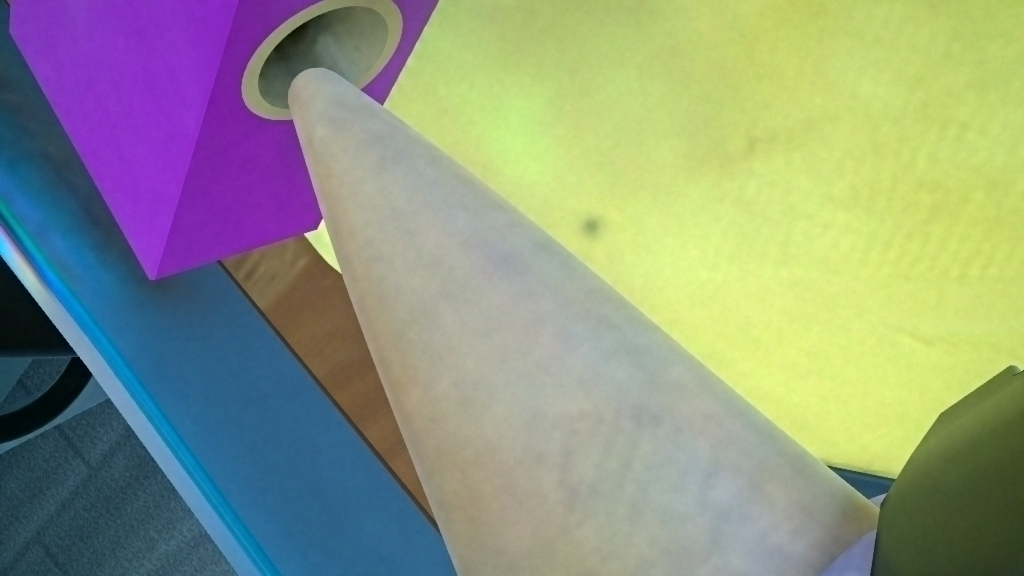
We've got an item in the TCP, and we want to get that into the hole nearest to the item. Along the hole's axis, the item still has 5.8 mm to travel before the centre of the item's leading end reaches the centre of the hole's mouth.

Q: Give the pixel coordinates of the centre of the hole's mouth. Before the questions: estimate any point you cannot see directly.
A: (325, 60)
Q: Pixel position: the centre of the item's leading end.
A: (305, 78)
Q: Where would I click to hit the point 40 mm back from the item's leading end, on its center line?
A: (559, 446)
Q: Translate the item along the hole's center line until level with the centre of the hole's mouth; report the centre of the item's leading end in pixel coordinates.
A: (273, 29)
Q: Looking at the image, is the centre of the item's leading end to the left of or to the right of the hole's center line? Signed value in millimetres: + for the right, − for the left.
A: -2.5
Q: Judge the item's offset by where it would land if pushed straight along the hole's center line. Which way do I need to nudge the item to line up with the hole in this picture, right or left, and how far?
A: Right, 2.5 mm
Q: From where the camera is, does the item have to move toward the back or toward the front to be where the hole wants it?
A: back
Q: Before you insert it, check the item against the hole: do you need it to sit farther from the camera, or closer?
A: Farther
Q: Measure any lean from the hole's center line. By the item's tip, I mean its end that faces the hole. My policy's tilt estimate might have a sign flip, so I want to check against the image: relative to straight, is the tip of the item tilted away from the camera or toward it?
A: The tip is tilted away from the camera.
